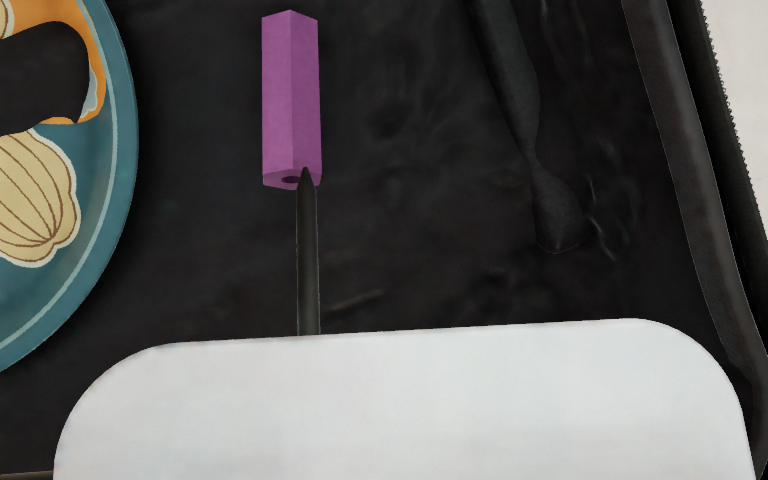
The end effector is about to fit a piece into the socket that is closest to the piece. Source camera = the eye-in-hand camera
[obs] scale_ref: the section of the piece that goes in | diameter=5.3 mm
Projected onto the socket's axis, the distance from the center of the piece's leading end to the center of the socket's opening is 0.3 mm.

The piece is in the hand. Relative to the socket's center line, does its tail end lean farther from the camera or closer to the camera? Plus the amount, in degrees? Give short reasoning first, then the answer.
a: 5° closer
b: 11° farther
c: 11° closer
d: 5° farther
Leading end at (305, 168)
30 mm back along its center line: (307, 272)
If it were straight, that would be at (308, 278)
The difference has a component of 4.3 px closer to the camera
At about 0.77 px/mm, that's 4.3 / 0.77 = 5.6 mm
Its tail end leans asin(5.6 / 30) = 11° that way, so its leading end points farther from the camera
Final answer: c
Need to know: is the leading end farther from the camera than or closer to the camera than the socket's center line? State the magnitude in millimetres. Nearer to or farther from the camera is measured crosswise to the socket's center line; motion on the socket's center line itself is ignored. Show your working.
Leading end at (305, 168), socket at (292, 179)
Gap along the axis ≈ 0.3 mm
Pushed straight in, it lands at (305, 167)
Its miss has a component of 12.5 px closer to the camera
Scale that way ≈ 1.26 px/mm
Offset = 12.5 / 1.26 = 9.9 mm
Final answer: Closer, 9.9 mm
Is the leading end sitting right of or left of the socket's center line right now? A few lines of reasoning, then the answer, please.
Leading end at (305, 168), socket at (292, 179)
Gap along the axis ≈ 0.3 mm
Pushed straight in, it lands at (305, 167)
Its miss has a component of 13.6 px right
Scale that way ≈ 3.67 px/mm
Offset = 13.6 / 3.67 = 3.7 mm
Final answer: Right
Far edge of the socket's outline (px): (292, 183)
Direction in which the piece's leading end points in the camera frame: [-0.07, -0.91, 0.42]
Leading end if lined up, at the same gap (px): (292, 180)
